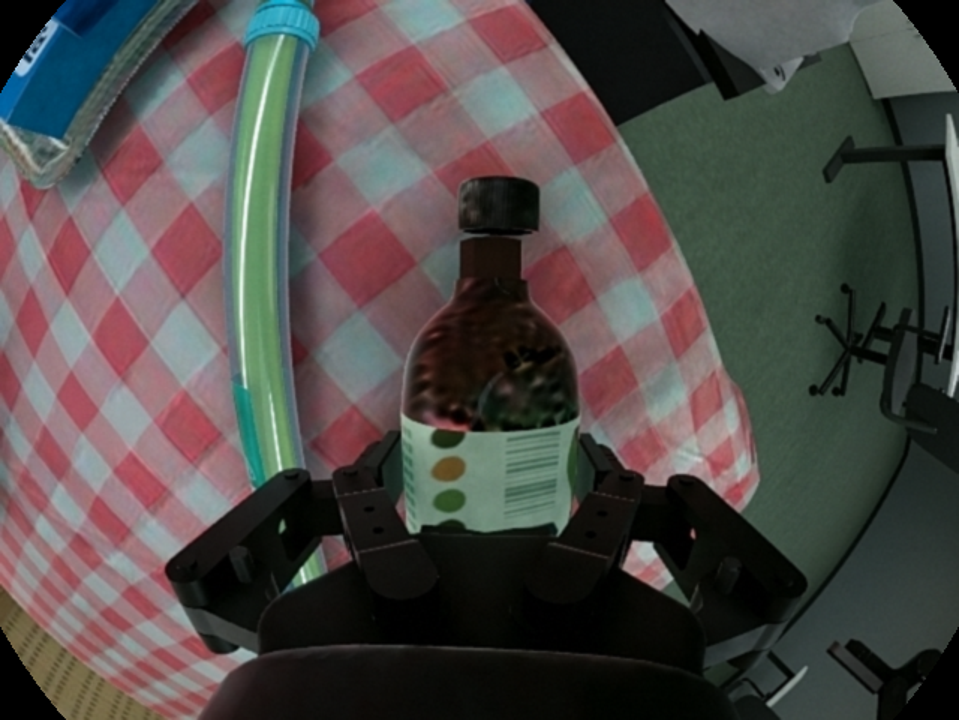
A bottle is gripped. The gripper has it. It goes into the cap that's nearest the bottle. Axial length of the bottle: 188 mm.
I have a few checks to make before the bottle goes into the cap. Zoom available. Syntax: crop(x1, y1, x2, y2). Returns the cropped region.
crop(360, 170, 650, 460)
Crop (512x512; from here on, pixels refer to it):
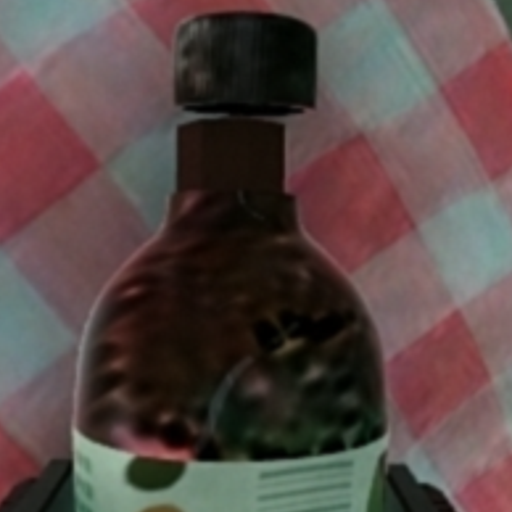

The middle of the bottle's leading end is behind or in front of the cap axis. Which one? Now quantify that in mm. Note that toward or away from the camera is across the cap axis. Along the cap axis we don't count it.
Unclear from this view: probably between 9.0 mm in front and 14.0 mm behind. A closer look or another angle would help.
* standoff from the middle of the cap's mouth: 3.6 mm
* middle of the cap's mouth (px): (244,109)
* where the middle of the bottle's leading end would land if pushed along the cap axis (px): (233,111)
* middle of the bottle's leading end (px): (233,128)
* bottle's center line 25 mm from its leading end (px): (232,249)

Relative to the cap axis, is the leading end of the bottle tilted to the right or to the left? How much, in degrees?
1° left
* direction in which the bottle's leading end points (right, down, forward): [0.01, -0.99, -0.10]

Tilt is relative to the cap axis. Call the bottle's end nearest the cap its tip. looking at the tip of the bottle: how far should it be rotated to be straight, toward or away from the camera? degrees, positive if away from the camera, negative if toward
-8°

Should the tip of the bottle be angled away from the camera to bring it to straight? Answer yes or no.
no
